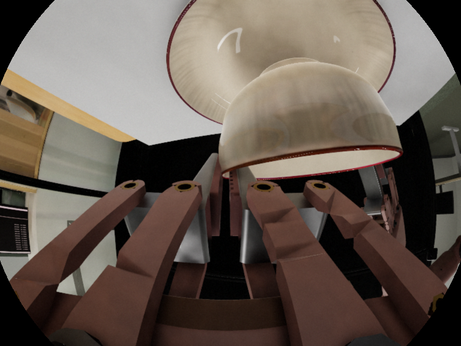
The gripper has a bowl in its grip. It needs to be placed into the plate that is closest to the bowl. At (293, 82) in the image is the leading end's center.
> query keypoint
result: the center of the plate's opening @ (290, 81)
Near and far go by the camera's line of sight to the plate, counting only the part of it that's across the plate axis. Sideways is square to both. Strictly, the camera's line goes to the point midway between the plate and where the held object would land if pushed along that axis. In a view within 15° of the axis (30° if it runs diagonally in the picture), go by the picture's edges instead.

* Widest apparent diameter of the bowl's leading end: 75 px
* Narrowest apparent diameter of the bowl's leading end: 43 px
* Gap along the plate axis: 5.3 mm
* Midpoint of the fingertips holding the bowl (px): (226, 169)
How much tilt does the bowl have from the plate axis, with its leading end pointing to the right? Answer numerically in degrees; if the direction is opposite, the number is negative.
-1
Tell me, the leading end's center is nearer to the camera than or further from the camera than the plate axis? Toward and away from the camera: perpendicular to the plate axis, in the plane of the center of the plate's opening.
Nearer
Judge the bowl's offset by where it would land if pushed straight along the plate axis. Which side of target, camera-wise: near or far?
Near.
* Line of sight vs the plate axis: 49 degrees
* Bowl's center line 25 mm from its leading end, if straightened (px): (300, 110)
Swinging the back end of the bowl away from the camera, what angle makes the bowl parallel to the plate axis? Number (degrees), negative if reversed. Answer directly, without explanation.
-6
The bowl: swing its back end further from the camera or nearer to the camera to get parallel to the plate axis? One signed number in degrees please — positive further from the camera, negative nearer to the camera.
-6
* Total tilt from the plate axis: 6 degrees
